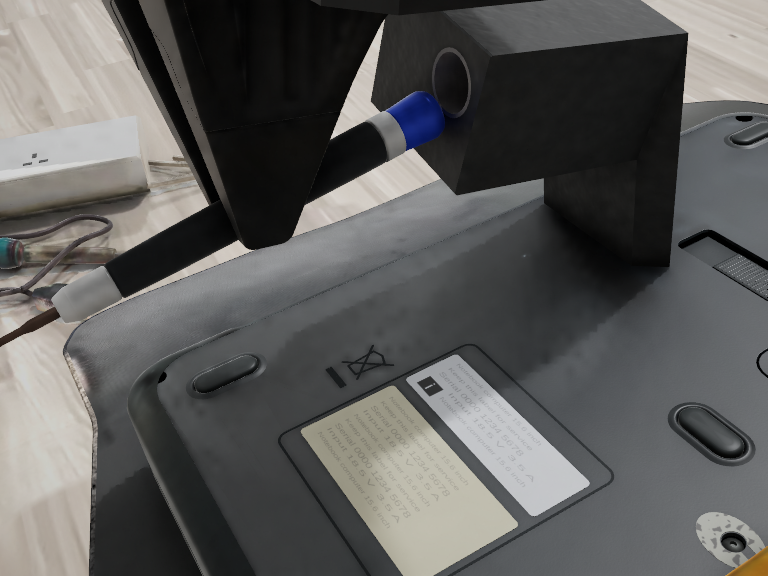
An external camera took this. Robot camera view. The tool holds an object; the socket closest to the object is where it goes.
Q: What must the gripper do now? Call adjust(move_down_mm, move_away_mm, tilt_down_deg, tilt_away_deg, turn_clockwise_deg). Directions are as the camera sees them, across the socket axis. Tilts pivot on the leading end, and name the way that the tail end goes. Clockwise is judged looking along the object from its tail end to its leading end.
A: adjust(-5.7, -4.6, -18, -6, 0)
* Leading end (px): (433, 110)
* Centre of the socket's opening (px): (450, 83)
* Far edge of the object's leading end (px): (423, 111)
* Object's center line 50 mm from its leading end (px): (249, 209)
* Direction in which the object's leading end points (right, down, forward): [0.83, -0.49, 0.28]
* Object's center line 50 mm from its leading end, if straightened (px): (233, 139)
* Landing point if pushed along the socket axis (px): (443, 109)
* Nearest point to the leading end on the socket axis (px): (441, 84)
